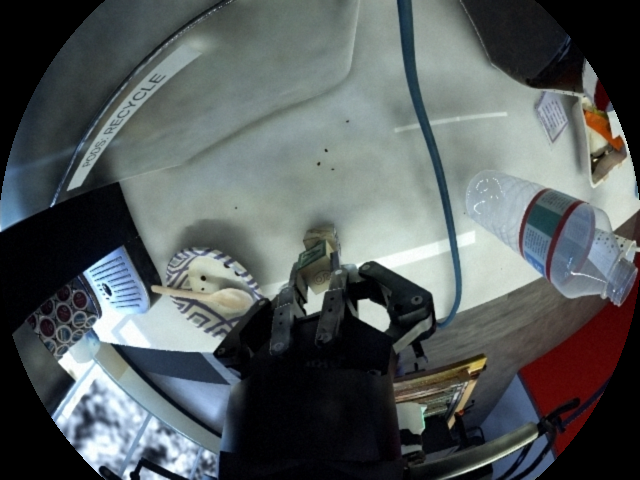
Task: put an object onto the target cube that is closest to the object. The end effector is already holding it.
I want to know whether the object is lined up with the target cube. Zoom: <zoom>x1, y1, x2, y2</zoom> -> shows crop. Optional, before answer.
<zoom>270, 210, 370, 310</zoom>
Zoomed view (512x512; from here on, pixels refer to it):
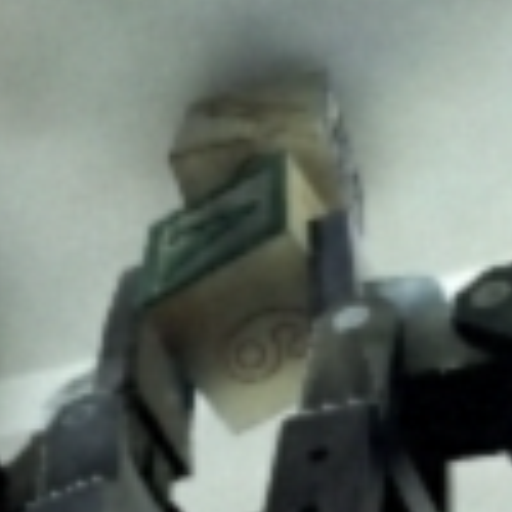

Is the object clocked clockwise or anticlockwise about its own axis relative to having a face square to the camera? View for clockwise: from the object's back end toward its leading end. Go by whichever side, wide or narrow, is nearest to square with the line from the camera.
anticlockwise

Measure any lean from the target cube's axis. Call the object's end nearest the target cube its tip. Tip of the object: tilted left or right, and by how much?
Left by 3.3°

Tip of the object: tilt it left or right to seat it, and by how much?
Right by 3.3°

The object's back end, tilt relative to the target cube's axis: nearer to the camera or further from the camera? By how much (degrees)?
further, 0.3 degrees

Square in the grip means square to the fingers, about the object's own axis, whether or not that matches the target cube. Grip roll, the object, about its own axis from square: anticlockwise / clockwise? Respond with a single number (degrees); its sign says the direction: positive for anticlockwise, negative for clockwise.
8.5

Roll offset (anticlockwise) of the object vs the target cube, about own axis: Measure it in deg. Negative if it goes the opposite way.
15.8

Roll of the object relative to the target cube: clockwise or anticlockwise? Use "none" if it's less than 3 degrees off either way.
anticlockwise

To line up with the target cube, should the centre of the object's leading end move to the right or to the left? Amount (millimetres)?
0 mm

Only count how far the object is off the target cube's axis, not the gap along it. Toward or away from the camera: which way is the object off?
Away from the camera

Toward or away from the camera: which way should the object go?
Toward the camera

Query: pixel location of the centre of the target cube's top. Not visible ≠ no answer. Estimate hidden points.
(267, 209)

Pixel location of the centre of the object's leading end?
(259, 250)

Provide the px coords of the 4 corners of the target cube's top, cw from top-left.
(166, 155), (325, 117), (365, 262), (214, 294)

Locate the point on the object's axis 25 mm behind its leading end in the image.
(256, 322)

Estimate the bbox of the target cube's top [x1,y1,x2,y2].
[166, 117, 365, 294]

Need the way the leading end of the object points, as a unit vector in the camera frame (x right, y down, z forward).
[0.02, -0.41, 0.91]

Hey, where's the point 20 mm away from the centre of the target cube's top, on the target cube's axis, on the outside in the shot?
(259, 261)

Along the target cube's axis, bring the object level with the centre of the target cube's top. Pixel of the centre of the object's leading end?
(262, 236)
